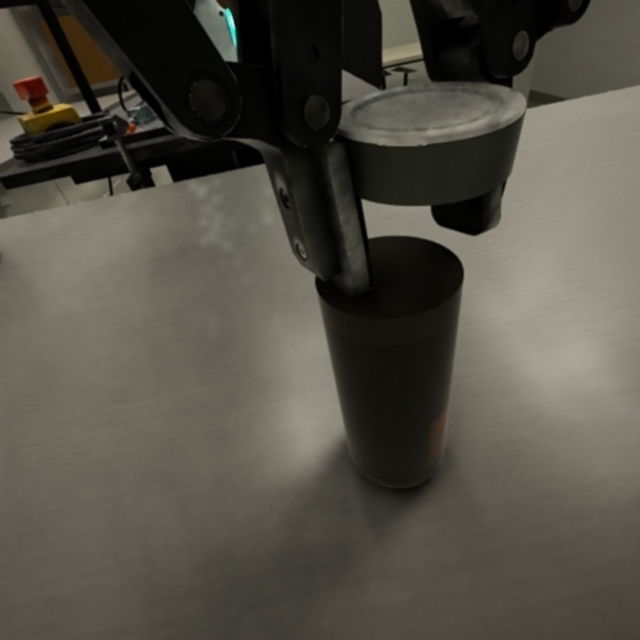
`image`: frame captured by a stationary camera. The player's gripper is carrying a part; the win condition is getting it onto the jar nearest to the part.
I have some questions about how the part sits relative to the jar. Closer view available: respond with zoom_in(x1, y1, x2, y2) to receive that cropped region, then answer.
zoom_in(290, 20, 630, 360)
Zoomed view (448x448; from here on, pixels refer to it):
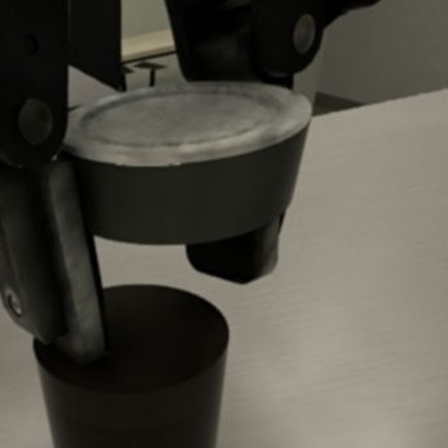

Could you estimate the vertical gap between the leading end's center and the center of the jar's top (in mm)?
25.2 mm

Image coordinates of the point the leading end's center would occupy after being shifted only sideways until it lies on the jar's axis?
x=120, y=211

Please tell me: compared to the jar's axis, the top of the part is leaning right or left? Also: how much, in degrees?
Right, 2°

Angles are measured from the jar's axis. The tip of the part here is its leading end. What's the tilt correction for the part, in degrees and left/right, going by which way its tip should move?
2° right

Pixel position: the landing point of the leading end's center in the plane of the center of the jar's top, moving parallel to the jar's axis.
x=168, y=311

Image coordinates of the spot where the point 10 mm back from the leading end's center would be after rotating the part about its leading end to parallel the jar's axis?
x=171, y=132

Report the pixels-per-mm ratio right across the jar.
4.8

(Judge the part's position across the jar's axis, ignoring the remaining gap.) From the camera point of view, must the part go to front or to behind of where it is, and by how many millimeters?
To front, 6.8 mm

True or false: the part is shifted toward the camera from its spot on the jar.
False

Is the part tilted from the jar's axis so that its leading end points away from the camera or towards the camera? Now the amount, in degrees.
Away, 3°

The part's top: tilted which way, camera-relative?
Toward the camera.

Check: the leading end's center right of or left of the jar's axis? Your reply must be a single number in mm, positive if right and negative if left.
8.8

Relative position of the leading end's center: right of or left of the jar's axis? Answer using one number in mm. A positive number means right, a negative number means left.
8.8

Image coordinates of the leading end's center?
x=170, y=192

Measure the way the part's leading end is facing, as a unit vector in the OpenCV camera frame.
[0.13, 0.72, 0.68]
